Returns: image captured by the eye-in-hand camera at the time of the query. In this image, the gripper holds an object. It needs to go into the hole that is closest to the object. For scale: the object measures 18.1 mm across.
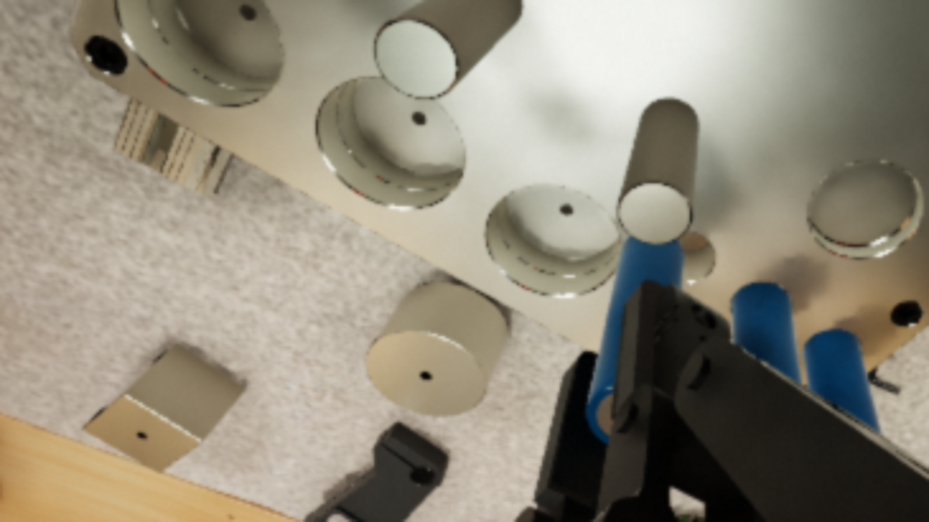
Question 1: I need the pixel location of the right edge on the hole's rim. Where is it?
(714, 261)
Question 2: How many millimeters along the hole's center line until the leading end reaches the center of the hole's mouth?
3.1 mm
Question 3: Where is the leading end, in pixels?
(652, 255)
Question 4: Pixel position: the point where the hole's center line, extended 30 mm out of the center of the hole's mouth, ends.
(677, 328)
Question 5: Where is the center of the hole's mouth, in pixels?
(683, 257)
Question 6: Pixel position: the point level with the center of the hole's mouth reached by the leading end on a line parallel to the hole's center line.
(653, 248)
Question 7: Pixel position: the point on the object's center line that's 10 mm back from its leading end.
(649, 273)
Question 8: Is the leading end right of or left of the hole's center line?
Left
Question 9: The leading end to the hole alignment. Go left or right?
Right
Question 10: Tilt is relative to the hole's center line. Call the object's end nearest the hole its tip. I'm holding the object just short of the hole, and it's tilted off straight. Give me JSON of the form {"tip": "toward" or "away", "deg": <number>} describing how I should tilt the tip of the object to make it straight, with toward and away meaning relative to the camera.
{"tip": "toward", "deg": 6}
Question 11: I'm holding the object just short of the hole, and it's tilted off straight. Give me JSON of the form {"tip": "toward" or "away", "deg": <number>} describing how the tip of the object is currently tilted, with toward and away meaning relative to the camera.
{"tip": "away", "deg": 6}
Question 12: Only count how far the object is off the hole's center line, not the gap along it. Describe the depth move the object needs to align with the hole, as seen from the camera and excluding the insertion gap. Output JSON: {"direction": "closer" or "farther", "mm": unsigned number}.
{"direction": "farther", "mm": 1.8}
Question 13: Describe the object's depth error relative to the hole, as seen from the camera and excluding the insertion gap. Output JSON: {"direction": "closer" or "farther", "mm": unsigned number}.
{"direction": "closer", "mm": 1.8}
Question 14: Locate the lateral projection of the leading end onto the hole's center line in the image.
(682, 263)
